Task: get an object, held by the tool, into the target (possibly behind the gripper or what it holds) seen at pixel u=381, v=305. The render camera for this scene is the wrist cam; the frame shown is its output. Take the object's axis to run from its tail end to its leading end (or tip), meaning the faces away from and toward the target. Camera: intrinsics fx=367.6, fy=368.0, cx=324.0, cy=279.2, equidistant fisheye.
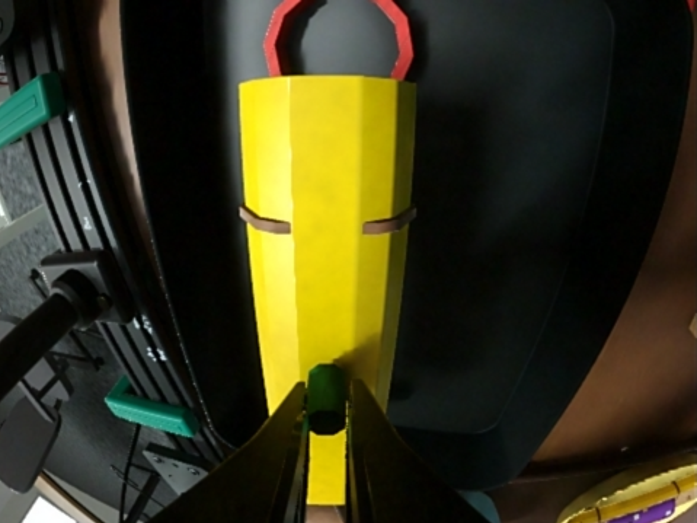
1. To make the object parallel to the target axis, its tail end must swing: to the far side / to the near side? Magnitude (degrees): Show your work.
If it were straight, the object would be seen about 43° from end-on
It's seen about 36° from end-on
Its tail end leans 43 - 36 = 7° to the near side, so its leading end points to the far side
Answer: far side, 7 deg
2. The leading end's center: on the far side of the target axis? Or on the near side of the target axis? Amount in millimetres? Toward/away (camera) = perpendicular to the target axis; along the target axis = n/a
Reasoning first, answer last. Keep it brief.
Leading end at (327, 334), target at (381, 305)
Gap along the axis ≈ 18.3 mm
Pushed straight in, it lands at (339, 301)
Its miss has a component of 6.6 px to the far side
Scale that way ≈ 2.26 px/mm
Offset = 6.6 / 2.26 = 2.9 mm
Answer: far side, 2.9 mm
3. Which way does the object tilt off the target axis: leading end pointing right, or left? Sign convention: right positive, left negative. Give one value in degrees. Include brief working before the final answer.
Leading end at (327, 334)
30 mm back along its center line: (326, 403)
If it were straight, that would be at (302, 407)
The difference has a component of 22.1 px right
At about 3.88 px/mm, that's 22.1 / 3.88 = 5.7 mm
Its tail end leans asin(5.7 / 30) = 11° that way, so its leading end points left
Answer: -11
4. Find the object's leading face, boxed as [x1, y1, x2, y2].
[238, 84, 417, 466]
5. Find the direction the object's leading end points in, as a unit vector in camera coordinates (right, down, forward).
[0.02, -0.46, 0.89]
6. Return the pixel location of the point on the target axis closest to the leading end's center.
(375, 340)
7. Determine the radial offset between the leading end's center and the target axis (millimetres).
15.3 mm
